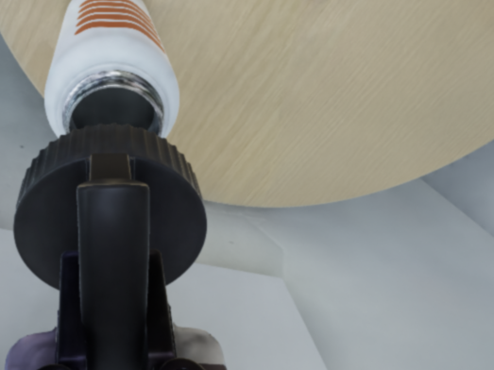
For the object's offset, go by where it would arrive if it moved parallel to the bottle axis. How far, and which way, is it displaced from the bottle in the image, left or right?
4 mm left

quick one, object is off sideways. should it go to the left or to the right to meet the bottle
to the right

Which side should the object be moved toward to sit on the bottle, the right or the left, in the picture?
right

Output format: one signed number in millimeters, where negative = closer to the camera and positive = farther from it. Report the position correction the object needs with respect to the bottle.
17

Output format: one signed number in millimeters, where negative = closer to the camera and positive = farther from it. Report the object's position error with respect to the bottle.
-17

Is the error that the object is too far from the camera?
No
